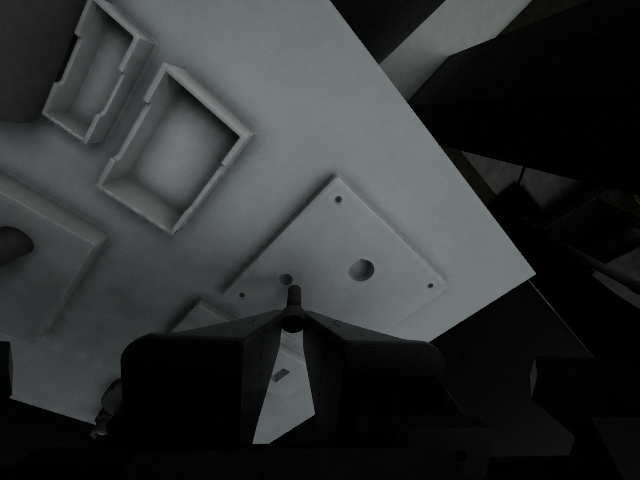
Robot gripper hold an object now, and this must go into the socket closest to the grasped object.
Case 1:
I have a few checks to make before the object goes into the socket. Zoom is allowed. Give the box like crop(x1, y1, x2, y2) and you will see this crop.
crop(250, 260, 350, 360)
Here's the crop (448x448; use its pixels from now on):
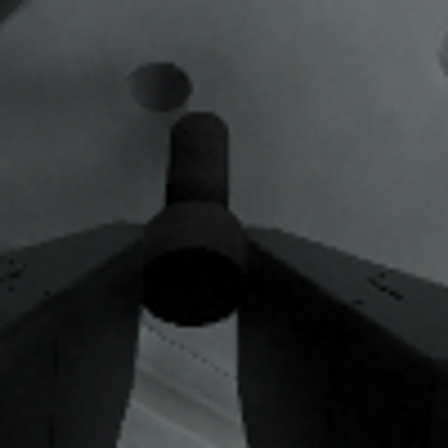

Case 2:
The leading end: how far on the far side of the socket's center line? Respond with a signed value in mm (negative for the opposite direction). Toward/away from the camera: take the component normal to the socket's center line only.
0.6

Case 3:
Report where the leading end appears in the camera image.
(200, 135)

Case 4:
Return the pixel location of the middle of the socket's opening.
(159, 88)

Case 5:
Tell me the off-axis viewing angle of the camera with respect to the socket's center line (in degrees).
37°

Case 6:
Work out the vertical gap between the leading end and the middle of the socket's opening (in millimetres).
9.0 mm

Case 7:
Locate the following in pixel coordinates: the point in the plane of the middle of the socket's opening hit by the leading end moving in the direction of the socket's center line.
(203, 94)
